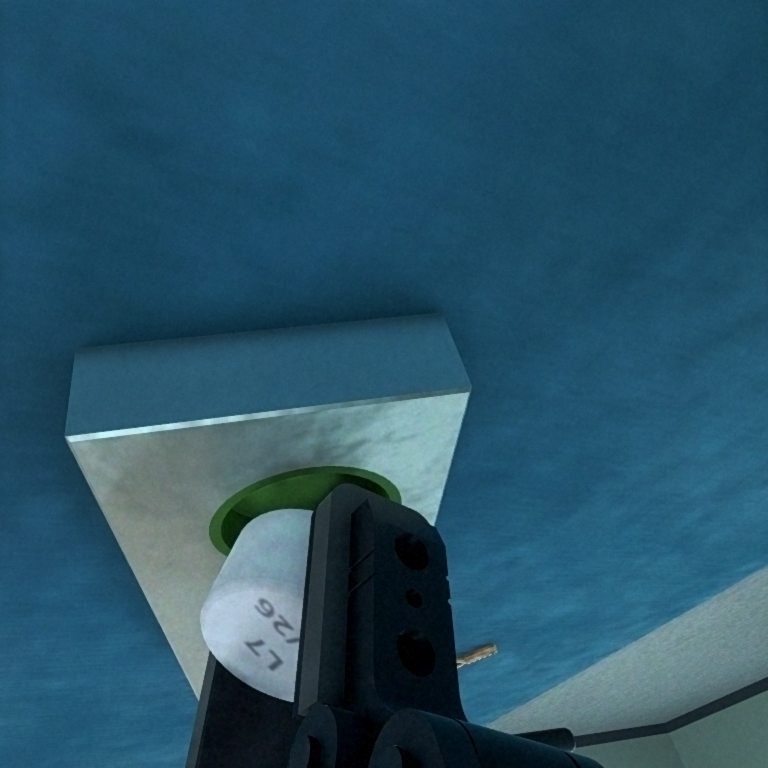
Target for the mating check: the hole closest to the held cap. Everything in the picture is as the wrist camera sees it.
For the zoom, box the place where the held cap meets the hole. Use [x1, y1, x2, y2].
[170, 380, 540, 750]
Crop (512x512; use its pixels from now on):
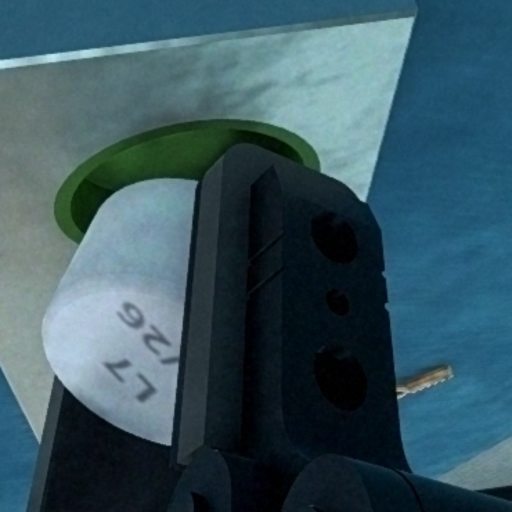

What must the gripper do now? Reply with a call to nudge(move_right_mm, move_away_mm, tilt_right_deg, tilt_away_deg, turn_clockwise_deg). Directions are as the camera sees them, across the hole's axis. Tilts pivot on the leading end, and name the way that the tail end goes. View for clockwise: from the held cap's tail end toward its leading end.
nudge(0.4, 0.4, 25, 19, 0)

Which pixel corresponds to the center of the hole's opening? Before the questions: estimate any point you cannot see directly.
(191, 196)

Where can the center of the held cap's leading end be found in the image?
(200, 265)

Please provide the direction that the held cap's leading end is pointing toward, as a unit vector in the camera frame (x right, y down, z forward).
[0.23, -0.51, 0.83]

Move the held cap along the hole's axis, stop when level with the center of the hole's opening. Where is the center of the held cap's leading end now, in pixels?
(188, 195)

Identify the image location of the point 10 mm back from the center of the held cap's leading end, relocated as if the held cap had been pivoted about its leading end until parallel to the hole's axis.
(211, 335)
